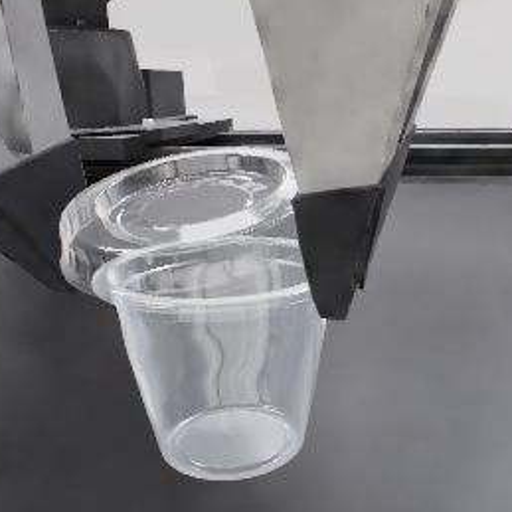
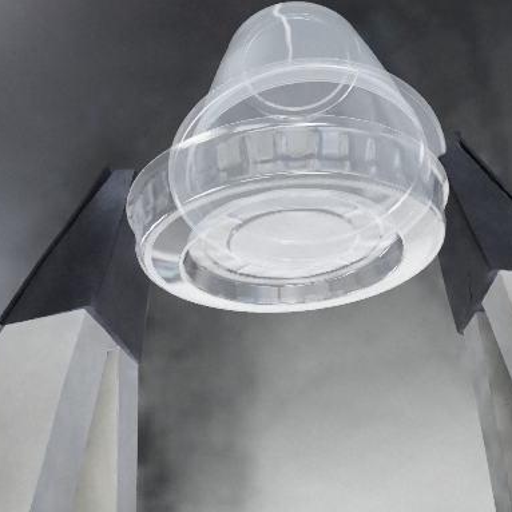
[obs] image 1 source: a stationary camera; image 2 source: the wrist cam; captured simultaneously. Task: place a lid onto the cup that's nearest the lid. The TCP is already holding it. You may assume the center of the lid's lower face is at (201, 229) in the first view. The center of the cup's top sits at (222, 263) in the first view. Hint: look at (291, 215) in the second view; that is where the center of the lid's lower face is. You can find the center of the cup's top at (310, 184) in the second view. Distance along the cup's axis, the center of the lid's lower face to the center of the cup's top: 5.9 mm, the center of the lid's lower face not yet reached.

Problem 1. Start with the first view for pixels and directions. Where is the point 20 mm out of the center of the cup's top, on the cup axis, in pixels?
(214, 146)
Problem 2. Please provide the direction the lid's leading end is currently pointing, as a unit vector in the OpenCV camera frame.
[0.11, 0.85, 0.52]
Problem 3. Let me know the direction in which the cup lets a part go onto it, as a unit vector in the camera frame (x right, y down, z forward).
[0.02, 0.95, 0.31]
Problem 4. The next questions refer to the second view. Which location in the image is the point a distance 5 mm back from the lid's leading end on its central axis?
(293, 244)
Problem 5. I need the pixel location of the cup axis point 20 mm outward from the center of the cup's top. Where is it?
(323, 287)
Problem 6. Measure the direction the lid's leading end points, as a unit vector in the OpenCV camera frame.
[-0.10, -0.84, 0.53]
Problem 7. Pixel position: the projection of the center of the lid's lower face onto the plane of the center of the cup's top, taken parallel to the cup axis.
(289, 188)
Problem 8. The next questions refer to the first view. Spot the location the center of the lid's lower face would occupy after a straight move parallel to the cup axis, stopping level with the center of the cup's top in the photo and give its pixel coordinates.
(203, 262)
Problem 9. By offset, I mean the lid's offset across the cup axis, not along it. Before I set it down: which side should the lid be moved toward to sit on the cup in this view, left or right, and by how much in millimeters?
Right, 3.2 millimeters
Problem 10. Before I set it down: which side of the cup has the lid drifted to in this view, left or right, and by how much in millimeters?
Left, 3.2 millimeters
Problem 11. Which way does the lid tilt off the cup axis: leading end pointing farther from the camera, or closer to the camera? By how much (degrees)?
Farther, 12 degrees
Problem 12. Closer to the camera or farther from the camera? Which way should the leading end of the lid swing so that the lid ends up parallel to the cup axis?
Closer
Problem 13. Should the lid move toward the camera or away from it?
toward
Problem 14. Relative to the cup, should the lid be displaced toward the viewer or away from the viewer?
Toward the viewer
